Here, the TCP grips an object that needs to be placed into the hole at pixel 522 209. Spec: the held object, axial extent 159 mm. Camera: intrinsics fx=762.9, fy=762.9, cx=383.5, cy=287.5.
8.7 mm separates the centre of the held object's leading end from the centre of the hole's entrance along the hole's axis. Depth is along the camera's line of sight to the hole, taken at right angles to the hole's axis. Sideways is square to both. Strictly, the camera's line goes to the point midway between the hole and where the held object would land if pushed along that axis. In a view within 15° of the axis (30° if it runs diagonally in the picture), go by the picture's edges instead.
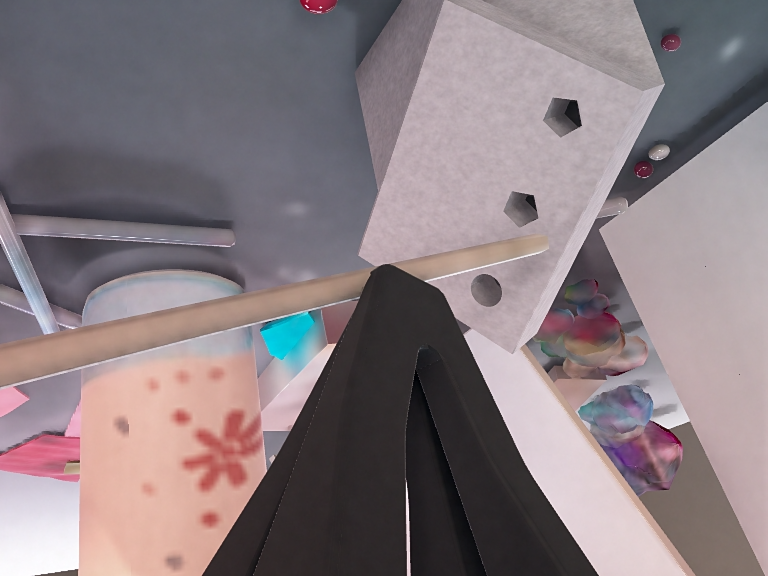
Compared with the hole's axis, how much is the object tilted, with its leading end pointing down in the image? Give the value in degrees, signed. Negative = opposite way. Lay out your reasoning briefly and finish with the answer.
Leading end at [544, 243]
50 mm back along its center line: [418, 272]
If it were straight, that would be at [437, 312]
The difference has a component of 44.2 px up in the image
At about 5.58 px/mm, that's 44.2 / 5.58 = 7.9 mm
Its back end leans asin(7.9 / 50) = 9° that way, so its leading end points down in the image
Answer: 9
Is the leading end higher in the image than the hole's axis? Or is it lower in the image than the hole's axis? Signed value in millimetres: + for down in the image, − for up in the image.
9.4
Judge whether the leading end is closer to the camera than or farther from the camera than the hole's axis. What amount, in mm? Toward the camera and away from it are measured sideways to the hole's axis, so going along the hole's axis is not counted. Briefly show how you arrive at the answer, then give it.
Leading end at [544, 243], hole at [522, 209]
Gap along the axis ≈ 8.7 mm
Pushed straight in, it lands at [558, 234]
Its miss has a component of 17.8 px closer to the camera
Scale that way ≈ 3.82 px/mm
Offset = 17.8 / 3.82 = 4.7 mm
Answer: closer, 4.7 mm
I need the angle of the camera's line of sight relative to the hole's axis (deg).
27°
